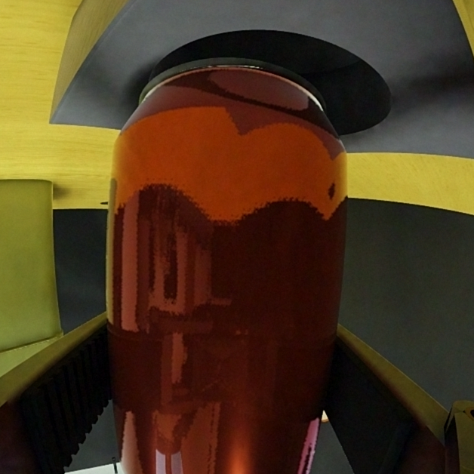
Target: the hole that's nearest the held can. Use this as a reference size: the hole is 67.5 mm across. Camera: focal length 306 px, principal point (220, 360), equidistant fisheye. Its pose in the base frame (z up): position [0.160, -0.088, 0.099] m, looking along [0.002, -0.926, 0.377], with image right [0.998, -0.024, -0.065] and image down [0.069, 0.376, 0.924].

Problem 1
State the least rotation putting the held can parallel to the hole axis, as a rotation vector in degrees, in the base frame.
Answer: [4, -1, 0]
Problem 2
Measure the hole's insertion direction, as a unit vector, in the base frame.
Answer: [0.00, 0.00, -1.00]
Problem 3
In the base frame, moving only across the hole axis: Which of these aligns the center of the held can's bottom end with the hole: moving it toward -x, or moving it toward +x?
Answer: +x
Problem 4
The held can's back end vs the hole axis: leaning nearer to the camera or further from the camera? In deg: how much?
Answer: 4.1° nearer
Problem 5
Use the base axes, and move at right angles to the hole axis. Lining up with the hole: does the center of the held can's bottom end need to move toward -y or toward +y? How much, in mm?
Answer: 3 mm +y
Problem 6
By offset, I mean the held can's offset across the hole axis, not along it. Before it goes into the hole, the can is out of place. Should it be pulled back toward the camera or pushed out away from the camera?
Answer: Pulled back
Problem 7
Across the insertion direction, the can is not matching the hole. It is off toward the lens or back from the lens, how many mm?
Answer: Back from the lens, 3 mm.
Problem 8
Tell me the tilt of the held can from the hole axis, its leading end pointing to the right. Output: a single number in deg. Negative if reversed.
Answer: -1.2
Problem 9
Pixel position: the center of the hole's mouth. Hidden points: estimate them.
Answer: (270, 99)
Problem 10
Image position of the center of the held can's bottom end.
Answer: (232, 108)
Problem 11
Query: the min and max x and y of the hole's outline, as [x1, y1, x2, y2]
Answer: [148, 30, 391, 137]
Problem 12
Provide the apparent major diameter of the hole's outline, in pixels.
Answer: 243
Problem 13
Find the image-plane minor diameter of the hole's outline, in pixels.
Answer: 106
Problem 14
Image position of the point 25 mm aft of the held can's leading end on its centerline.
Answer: (228, 183)
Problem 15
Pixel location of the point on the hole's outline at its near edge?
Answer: (283, 31)
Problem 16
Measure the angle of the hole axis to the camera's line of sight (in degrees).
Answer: 62.6
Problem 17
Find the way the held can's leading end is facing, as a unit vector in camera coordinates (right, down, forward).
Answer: [0.05, -0.95, -0.31]
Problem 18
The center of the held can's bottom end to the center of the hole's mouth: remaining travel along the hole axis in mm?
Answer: 3 mm
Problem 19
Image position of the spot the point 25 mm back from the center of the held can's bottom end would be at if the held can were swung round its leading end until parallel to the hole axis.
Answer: (227, 185)
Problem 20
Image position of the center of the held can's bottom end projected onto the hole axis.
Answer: (269, 107)
